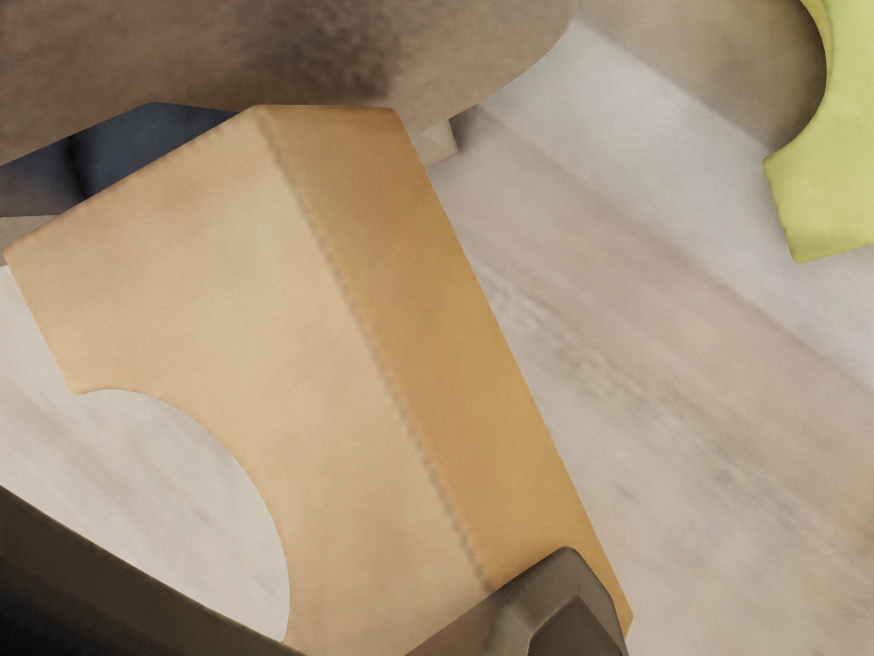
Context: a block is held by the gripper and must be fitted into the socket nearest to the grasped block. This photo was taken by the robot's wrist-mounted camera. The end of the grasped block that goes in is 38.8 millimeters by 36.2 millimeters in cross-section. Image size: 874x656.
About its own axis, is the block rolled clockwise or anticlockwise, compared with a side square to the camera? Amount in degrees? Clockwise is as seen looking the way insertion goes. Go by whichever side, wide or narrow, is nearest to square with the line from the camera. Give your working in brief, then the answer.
Across its leading end, its midline runs from [98, 227] to [334, 97]
Square to the camera, that would run from [58, 229] to [351, 106]
So it's rolled about 32° anticlockwise
Answer: Anticlockwise, 32 degrees

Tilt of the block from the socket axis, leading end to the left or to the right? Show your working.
Leading end at [209, 166]
50 mm back along its center line: [380, 529]
If it were straight, that would be at [333, 551]
The difference has a component of 51.7 px to the right
At about 8.12 px/mm, that's 51.7 / 8.12 = 6.4 mm
Its tail end leans asin(6.4 / 50) = 7° that way, so its leading end points to the left
Answer: Left

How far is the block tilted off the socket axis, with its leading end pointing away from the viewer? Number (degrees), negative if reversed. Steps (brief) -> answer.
If it were straight, the block would be seen about 79° from end-on
It's seen about 80° from end-on
Its tail end leans 80 - 79 = 1° away from the viewer, so its leading end points toward the viewer
Answer: -1

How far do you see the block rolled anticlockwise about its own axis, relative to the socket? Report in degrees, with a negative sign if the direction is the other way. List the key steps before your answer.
Across its leading end, its midline runs from [98, 227] to [334, 97]
Matched to the socket, that would run from [94, 228] to [337, 97]
So it's rolled about 2° anticlockwise
Answer: 2

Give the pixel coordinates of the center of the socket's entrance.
[114, 168]

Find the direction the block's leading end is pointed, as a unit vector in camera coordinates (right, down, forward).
[-0.42, -0.91, -0.06]

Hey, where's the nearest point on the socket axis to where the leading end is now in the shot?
[122, 193]

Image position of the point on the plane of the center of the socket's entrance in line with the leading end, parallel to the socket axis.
[201, 140]
